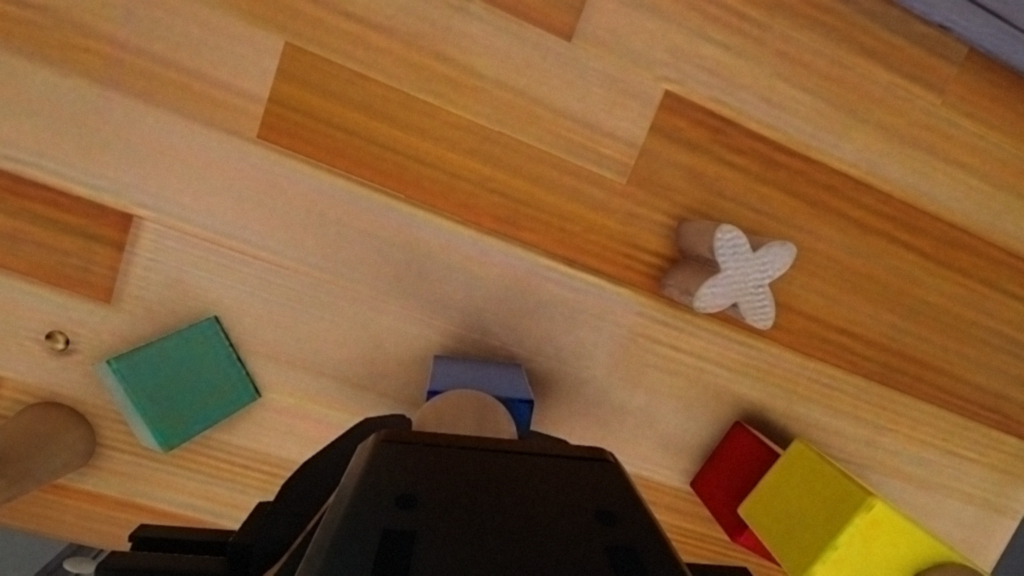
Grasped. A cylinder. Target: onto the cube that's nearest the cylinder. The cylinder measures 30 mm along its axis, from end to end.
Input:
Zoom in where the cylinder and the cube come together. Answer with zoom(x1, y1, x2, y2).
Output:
zoom(320, 290, 570, 540)
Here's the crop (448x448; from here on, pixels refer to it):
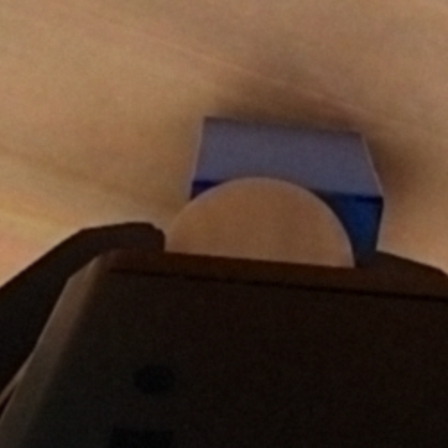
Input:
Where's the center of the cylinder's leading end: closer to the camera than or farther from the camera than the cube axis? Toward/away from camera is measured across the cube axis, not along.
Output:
Closer
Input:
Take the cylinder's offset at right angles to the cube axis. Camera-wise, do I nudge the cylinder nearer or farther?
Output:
farther
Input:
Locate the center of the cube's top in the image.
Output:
[276, 282]
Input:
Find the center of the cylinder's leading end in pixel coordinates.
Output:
[255, 267]
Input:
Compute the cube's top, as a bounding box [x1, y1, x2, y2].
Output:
[167, 178, 386, 378]
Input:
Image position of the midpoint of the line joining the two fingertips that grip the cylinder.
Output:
[254, 309]
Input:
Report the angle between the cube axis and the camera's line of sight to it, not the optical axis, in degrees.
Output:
30°
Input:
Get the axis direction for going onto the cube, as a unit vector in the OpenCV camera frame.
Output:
[-0.09, -0.20, 0.98]
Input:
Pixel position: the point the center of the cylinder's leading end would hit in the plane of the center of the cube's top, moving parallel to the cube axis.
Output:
[255, 265]
